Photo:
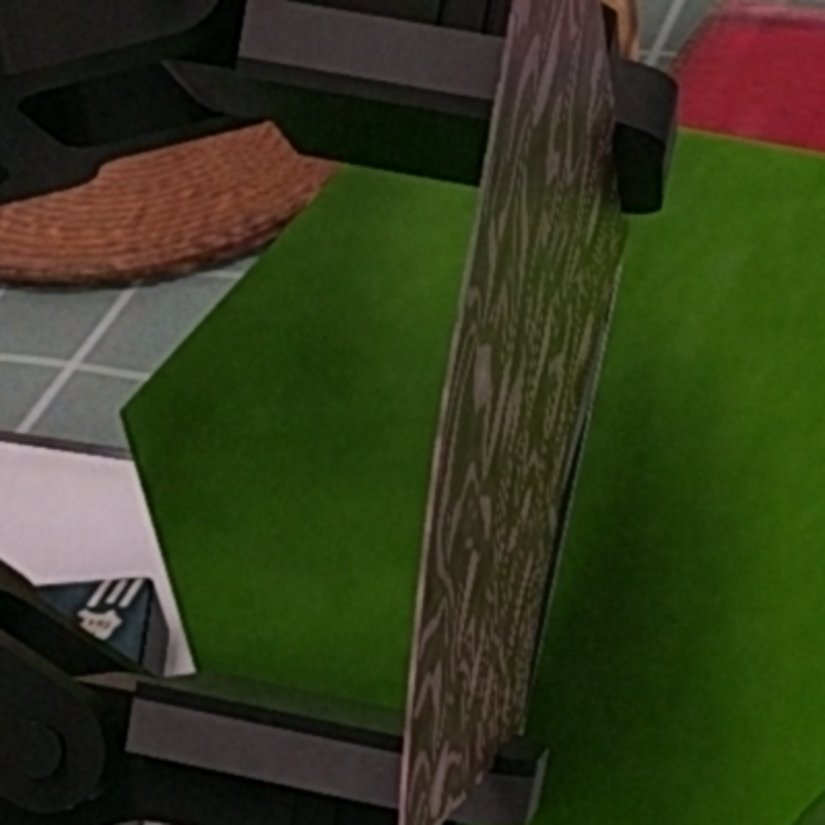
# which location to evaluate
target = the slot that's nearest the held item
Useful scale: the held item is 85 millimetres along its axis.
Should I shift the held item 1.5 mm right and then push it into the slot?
Not yet. That move goes the wrong way. Swing the held item's tail end 3° right and 10° away from the camera, pivoting on its leading end. Move the held item 1.5 mm left. Then guide it straight in.
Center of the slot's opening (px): x=553, y=498
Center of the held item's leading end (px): x=566, y=490
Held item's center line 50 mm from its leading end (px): x=526, y=431
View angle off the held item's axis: 6°
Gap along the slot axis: 5.2 mm
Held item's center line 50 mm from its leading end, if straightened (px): x=555, y=311
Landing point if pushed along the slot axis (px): x=567, y=502
